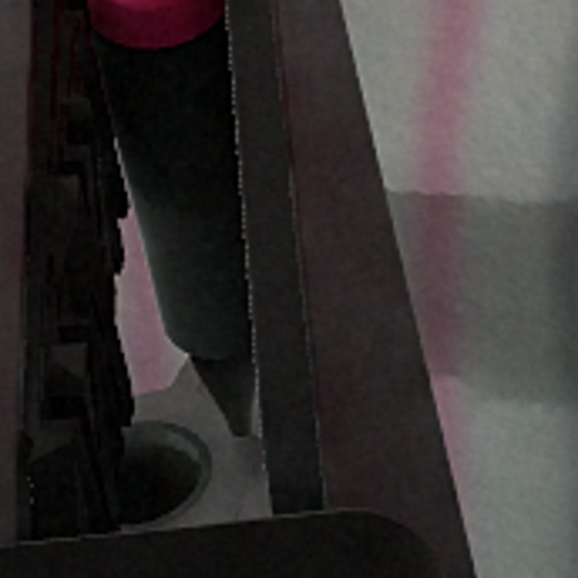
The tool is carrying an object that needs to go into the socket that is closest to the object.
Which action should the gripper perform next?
Swing the object's tail end 16° away from the camera, pivoting on its leading end. Shift the object 10 mm left and 2 mm towards the camera. Then slide it straight in.
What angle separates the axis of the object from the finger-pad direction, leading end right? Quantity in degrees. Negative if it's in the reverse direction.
1
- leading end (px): (240, 426)
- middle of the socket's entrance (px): (136, 475)
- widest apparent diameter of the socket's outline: 133 px
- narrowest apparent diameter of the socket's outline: 92 px
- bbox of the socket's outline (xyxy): [71, 428, 201, 525]
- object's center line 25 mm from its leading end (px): (205, 241)
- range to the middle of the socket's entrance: 19.5 cm
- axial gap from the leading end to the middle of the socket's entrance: 1 mm
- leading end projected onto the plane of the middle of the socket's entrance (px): (242, 432)
